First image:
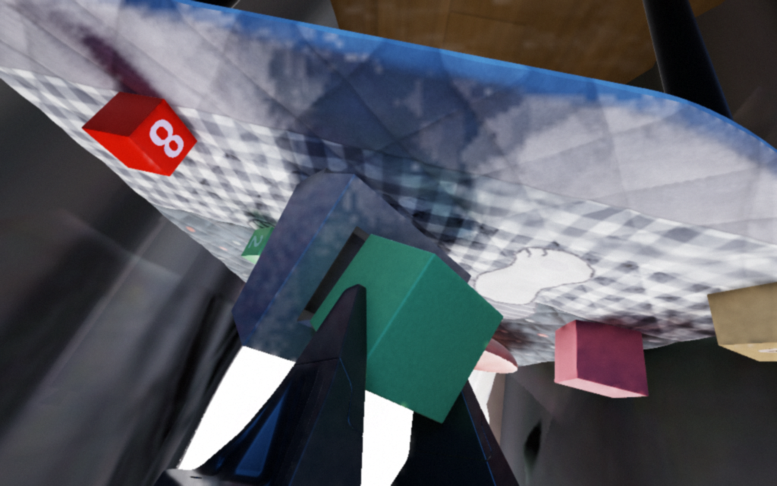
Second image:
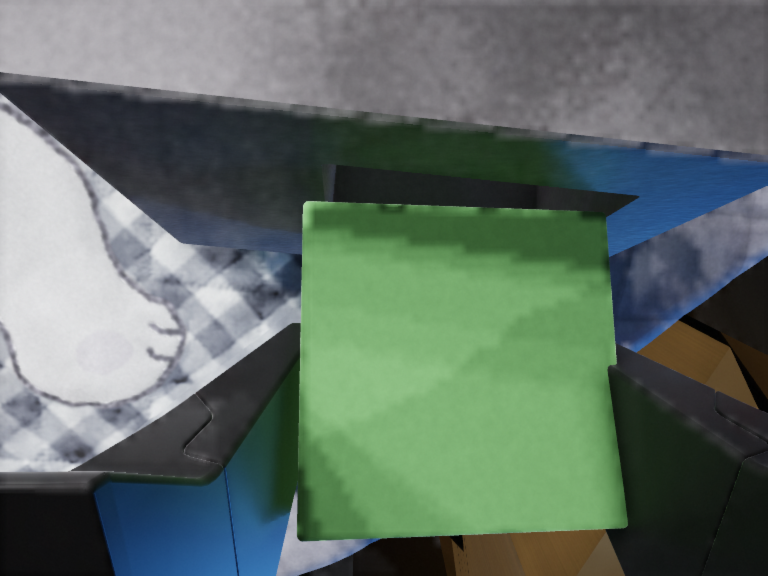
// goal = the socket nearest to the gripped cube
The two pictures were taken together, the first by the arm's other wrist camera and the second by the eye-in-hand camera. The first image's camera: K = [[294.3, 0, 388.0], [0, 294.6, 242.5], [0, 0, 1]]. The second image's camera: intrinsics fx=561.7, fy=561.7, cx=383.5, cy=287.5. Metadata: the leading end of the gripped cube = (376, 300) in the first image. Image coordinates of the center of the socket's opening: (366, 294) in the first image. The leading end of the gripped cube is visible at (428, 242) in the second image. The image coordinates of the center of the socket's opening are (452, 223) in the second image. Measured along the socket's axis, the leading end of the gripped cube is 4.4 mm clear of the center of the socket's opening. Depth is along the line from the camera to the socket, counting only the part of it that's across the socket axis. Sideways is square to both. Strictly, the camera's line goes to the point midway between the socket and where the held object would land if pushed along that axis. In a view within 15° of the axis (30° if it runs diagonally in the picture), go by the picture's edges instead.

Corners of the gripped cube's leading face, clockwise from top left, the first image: (370, 233), (432, 283), (382, 360), (308, 321)
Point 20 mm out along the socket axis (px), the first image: (387, 309)
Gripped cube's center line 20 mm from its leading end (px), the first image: (397, 315)
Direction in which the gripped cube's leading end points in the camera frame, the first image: [-0.49, -0.16, 0.86]
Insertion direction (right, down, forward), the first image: [-0.55, -0.20, 0.81]
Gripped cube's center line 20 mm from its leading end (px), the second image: (430, 341)
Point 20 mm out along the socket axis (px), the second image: (446, 321)
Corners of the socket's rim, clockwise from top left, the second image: (321, 163), (641, 195), (533, 261), (328, 241)
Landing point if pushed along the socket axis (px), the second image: (429, 221)
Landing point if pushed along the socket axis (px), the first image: (372, 297)
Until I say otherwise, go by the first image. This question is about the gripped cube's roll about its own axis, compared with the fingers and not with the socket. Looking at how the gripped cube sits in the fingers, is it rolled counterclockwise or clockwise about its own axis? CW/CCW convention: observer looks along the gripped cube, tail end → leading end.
Clockwise
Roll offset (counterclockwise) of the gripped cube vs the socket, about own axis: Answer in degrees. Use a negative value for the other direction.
-3
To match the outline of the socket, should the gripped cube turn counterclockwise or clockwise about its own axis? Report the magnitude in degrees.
3 degrees counterclockwise
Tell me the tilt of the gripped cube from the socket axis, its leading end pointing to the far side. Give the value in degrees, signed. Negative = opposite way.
5
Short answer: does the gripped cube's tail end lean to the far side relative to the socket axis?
No
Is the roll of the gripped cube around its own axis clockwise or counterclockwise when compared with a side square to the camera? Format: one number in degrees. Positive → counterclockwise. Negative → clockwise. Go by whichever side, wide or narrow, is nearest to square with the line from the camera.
2
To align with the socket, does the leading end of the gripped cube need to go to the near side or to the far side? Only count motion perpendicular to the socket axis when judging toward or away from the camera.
Near side
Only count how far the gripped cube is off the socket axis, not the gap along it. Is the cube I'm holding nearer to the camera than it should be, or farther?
It's farther than it should be.
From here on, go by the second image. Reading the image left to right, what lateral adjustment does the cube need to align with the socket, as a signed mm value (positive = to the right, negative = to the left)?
+4.6 mm
